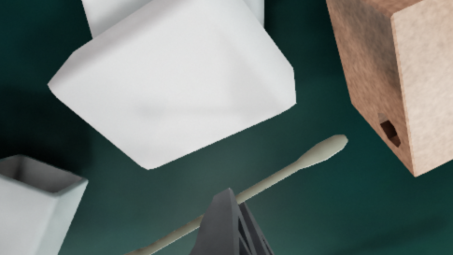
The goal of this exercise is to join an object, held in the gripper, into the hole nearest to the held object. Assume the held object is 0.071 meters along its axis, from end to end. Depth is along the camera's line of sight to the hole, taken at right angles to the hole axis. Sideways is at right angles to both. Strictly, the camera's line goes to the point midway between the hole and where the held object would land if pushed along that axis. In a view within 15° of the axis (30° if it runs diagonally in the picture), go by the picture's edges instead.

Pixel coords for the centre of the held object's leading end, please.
[345, 137]
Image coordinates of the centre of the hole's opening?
[388, 129]
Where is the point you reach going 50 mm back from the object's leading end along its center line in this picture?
[172, 236]
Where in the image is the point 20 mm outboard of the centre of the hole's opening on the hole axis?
[320, 161]
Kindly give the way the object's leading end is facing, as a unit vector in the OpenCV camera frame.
[0.88, -0.47, 0.08]
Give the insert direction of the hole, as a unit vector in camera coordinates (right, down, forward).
[0.91, -0.41, 0.07]
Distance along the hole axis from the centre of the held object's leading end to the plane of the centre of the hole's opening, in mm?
12 mm
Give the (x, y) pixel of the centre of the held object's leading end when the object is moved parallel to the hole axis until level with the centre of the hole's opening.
[385, 118]
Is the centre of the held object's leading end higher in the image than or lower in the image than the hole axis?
higher
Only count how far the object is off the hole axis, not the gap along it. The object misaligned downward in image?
No
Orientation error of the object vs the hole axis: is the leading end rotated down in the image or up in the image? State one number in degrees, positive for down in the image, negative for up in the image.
-4
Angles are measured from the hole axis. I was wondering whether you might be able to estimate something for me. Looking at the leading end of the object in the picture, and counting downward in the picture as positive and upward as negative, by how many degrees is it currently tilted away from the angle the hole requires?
-4°
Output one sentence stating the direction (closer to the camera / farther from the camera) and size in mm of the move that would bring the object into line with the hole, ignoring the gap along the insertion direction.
Move it 3 mm farther from the camera.
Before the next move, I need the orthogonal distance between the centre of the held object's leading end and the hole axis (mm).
4 mm
